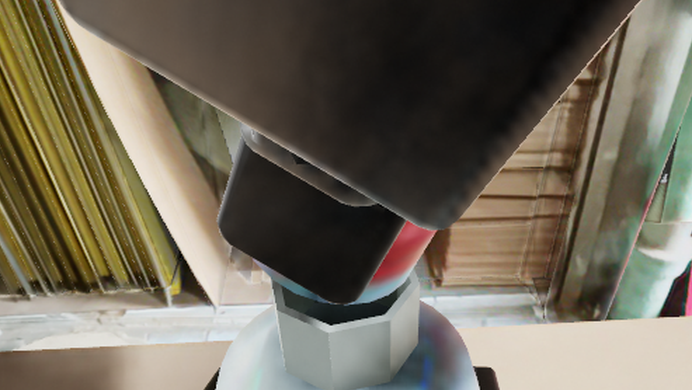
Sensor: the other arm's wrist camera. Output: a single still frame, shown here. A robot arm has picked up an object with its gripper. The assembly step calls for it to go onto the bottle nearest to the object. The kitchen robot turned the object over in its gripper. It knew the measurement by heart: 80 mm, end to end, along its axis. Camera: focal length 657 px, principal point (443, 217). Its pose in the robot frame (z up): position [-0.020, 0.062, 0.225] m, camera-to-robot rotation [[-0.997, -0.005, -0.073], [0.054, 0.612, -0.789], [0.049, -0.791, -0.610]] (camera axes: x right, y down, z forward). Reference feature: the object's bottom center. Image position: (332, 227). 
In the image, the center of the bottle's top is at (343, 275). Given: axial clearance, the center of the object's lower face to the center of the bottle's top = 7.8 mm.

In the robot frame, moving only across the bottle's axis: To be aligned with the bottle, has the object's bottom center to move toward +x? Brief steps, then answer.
Move to the right ≈ 1.3 mm, along [-0.99, -0.11, 0.00]
Move further from the camera ≈ -3.5 mm, along [0.11, -0.99, 0.00]
x: 1.3 × -0.99 + -3.5 × 0.11 = -1.7 mm
=> no
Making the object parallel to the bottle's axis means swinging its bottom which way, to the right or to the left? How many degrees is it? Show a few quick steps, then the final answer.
Bottom at (332, 227)
10 mm back along its center line: (351, 187)
If it were straight, that would be at (329, 178)
The difference has a component of 21.8 px to the right
At about 6.45 px/mm, that's 21.8 / 6.45 = 3.4 mm
Its top leans asin(3.4 / 10) = 20° that way, so its bottom points to the left
=> right, 20°
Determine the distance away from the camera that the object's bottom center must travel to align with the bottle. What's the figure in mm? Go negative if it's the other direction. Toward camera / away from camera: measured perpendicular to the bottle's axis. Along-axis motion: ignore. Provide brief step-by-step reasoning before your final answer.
Bottom at (332, 227), bottle at (343, 275)
Gap along the axis ≈ 7.8 mm
Pushed straight on, it lands at (335, 262)
Its miss has a component of 13.5 px further from the camera
Scale that way ≈ 3.9 px/mm
Offset = 13.5 / 3.9 = 3.5 mm
=> -3.5
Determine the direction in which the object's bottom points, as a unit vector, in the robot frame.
[0.36, -0.15, -0.92]
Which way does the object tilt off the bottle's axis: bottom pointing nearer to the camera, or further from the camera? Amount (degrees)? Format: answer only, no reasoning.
further, 12°
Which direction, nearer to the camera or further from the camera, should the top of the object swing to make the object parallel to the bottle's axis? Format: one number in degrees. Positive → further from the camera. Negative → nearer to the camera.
12
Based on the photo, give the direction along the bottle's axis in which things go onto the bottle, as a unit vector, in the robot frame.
[0.00, 0.00, -1.00]
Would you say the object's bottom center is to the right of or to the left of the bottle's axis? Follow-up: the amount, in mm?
left, 1.3 mm
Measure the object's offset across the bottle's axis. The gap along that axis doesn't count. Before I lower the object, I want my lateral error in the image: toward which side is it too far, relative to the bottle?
The left.
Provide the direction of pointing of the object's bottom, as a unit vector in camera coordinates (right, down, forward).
[-0.41, 0.64, 0.65]
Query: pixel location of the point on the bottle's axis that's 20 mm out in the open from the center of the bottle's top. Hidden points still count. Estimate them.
(338, 178)
